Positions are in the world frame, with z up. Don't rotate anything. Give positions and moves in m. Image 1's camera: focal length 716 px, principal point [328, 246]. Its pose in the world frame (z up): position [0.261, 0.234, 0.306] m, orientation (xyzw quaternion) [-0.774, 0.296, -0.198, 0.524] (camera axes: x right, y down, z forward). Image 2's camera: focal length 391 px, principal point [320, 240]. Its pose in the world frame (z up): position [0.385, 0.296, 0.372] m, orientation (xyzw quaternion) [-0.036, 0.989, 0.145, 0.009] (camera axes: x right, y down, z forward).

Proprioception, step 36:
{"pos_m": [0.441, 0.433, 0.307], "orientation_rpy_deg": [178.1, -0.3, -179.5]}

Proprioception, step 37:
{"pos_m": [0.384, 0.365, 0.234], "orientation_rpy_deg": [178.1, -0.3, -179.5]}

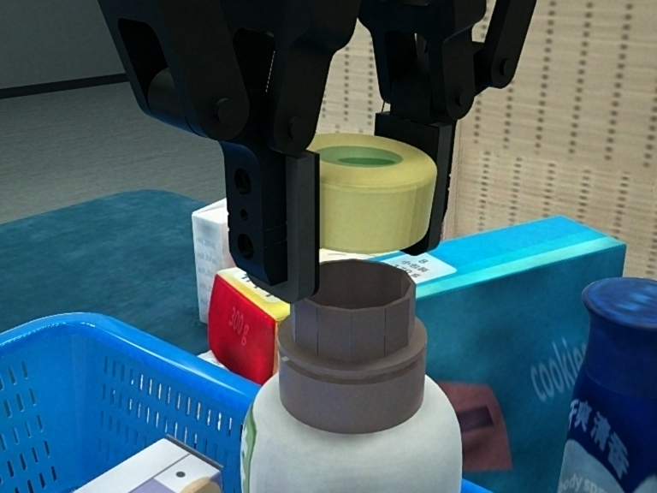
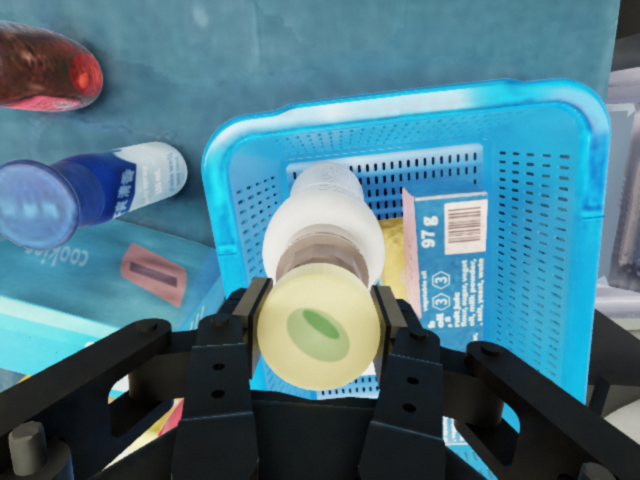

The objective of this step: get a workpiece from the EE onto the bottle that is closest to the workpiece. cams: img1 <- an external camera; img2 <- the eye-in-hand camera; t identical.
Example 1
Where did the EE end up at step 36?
[0.441, 0.433, 0.307]

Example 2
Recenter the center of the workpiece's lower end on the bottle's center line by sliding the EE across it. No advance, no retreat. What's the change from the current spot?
[0.000, -0.001, 0.000]

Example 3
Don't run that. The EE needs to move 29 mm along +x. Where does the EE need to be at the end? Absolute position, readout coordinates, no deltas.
[0.413, 0.365, 0.234]

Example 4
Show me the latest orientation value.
[178.1, -0.3, -179.5]
